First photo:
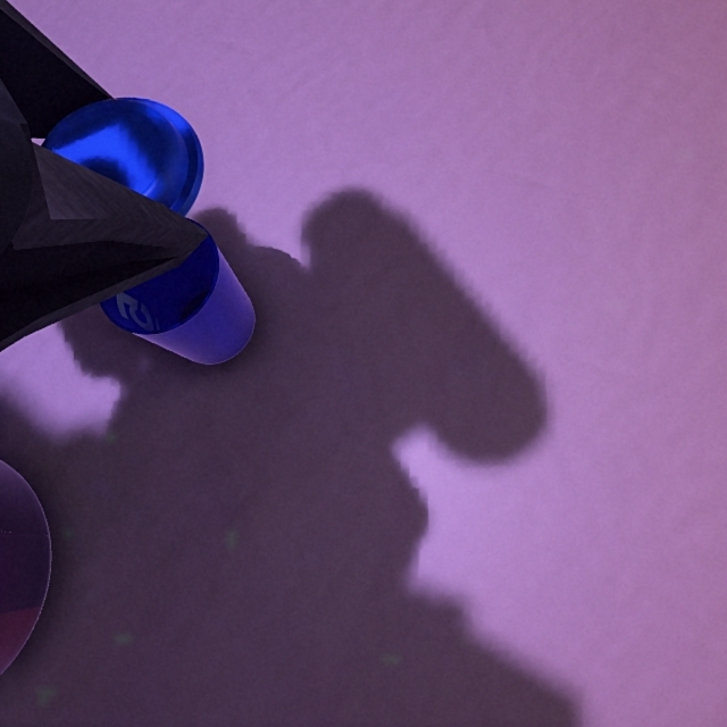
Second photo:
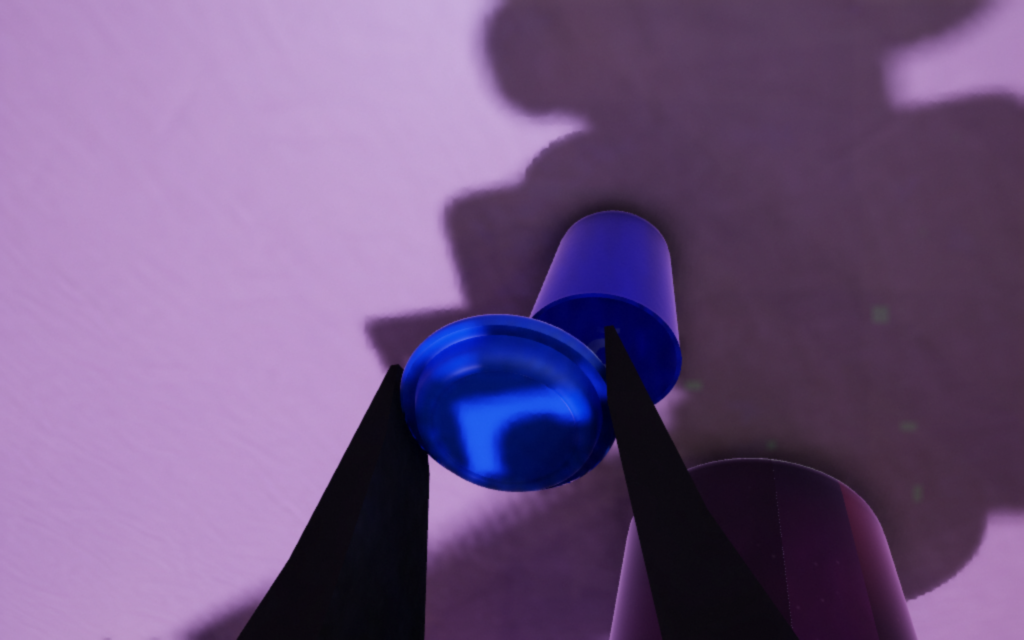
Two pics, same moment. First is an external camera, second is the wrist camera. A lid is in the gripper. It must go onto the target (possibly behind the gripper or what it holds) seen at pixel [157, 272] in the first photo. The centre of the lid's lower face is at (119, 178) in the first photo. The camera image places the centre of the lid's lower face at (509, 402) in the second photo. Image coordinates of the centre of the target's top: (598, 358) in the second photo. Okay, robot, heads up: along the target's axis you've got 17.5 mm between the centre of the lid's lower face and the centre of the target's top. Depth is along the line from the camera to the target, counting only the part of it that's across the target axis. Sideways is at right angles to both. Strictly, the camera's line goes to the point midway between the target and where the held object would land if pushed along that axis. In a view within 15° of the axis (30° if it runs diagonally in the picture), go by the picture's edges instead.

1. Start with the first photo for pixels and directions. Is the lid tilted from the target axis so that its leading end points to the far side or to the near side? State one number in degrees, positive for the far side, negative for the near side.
+4

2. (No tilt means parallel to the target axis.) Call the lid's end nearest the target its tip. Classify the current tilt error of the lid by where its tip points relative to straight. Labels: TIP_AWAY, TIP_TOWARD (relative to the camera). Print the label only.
TIP_AWAY

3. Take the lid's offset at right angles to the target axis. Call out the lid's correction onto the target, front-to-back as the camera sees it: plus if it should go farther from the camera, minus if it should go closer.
-10.9 mm

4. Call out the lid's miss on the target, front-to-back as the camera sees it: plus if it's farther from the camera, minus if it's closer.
+10.9 mm

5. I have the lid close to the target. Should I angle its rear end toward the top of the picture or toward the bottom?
Bottom

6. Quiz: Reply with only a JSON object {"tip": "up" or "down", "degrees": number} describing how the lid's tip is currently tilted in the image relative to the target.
{"tip": "down", "degrees": 3}

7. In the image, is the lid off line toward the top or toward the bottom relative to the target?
Toward the top

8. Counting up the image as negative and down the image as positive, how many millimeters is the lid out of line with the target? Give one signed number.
-9.2 mm
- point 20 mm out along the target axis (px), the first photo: (110, 231)
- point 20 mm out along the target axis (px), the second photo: (587, 434)
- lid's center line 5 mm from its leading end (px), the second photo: (505, 421)
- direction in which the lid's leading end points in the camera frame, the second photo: [0.15, -0.55, 0.82]
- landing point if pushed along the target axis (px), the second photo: (526, 339)
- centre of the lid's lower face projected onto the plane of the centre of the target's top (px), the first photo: (158, 219)

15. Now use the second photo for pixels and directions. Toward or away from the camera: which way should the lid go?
Away from the camera

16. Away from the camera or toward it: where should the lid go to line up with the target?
Away from it
